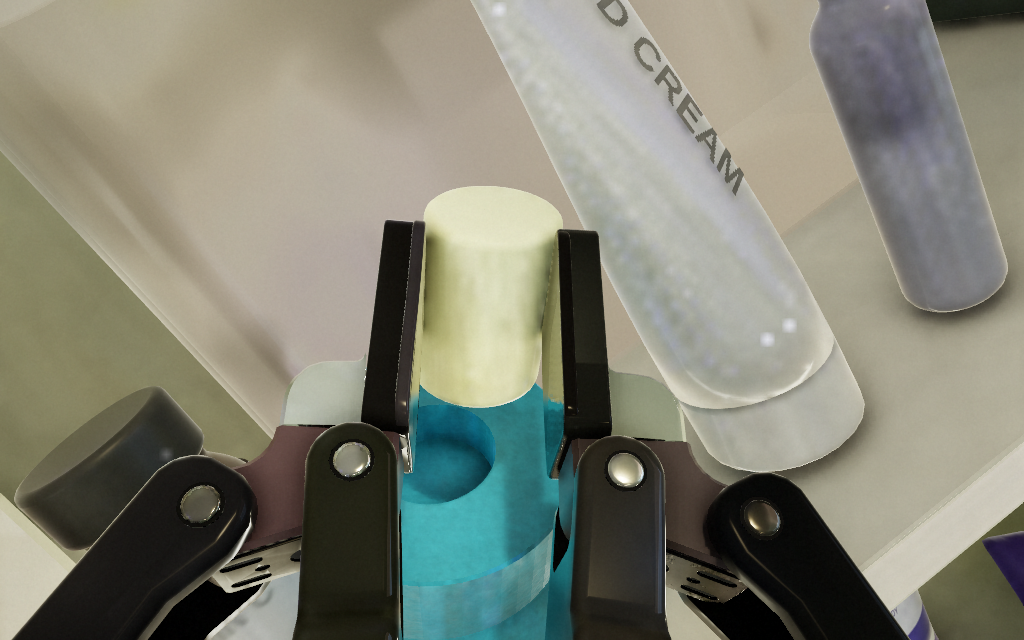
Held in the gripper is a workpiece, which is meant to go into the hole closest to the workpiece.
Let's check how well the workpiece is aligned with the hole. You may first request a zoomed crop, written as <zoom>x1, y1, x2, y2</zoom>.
<zoom>150, 100, 690, 640</zoom>
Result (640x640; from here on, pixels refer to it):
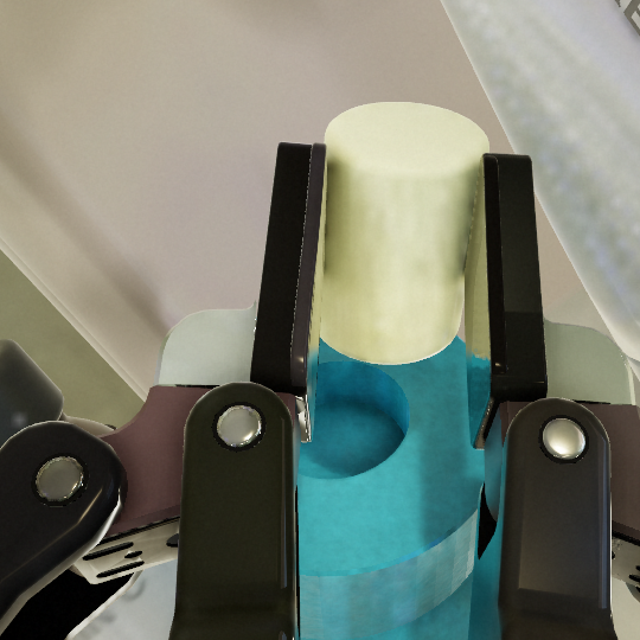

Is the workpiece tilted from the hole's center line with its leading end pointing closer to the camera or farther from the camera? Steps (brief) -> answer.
If it were straight, the workpiece would be seen about 44° from end-on
It's seen about 54° from end-on
Its back end leans 54 - 44 = 10° farther from the camera, so its leading end points closer to the camera
=> Closer

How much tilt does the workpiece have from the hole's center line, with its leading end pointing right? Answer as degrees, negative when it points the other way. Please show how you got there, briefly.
Leading end at (386, 321)
30 mm back along its center line: (400, 160)
If it were straight, that would be at (386, 179)
The difference has a component of 16.0 px right
At about 6.73 px/mm, that's 16.0 / 6.73 = 2.4 mm
Its back end leans asin(2.4 / 30) = 5° that way, so its leading end points left
=> -5

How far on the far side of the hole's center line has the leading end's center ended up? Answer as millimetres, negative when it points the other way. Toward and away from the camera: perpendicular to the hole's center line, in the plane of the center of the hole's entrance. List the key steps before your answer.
Leading end at (386, 321), hole at (336, 416)
Gap along the axis ≈ 26.8 mm
Pushed straight in, it lands at (386, 420)
Its miss has a component of 5.8 px closer to the camera
Scale that way ≈ 4.27 px/mm
Offset = 5.8 / 4.27 = 1.4 mm
=> -1.4
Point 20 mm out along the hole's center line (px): (332, 344)
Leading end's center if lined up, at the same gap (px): (330, 317)
